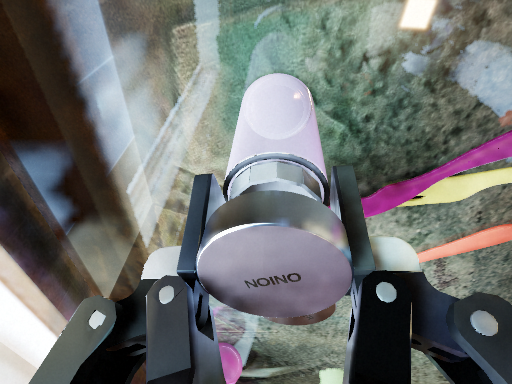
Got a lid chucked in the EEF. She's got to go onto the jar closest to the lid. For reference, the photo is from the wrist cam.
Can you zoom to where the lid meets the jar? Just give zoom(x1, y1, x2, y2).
zoom(130, 80, 420, 370)
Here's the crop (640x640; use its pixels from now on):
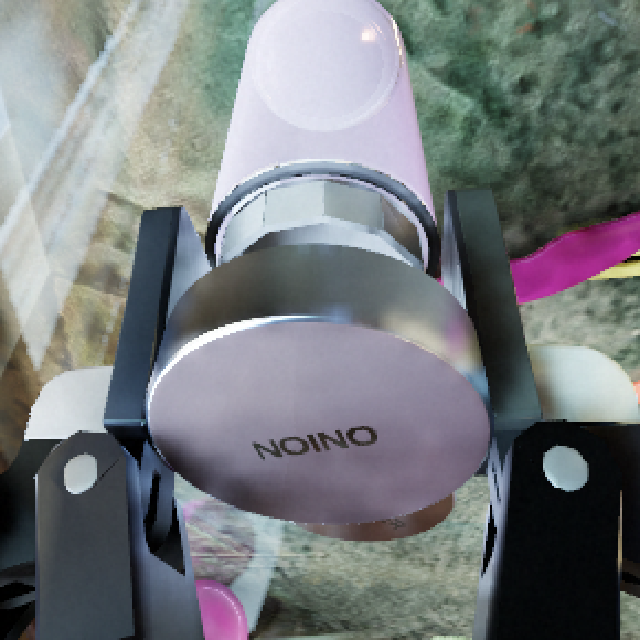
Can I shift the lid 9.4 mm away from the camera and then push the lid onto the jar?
Not yet. Tilt the lid's rear end 2.8° away from the camera, pivoting on its leading end. Then make that move, and slide it straight on.
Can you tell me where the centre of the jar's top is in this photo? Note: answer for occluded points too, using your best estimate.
(320, 299)
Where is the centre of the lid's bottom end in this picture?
(318, 362)
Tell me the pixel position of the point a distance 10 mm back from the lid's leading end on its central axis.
(316, 423)
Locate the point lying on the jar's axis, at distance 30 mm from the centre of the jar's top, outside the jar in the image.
(316, 458)
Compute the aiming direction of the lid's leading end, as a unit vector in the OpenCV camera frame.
[0.08, -0.64, 0.77]
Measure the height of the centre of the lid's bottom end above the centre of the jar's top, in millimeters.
20.7
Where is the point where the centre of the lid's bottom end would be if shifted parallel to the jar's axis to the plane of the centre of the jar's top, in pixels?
(320, 260)
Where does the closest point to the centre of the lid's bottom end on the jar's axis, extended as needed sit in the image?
(318, 401)
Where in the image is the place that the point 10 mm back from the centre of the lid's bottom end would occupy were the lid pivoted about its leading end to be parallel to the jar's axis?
(317, 425)
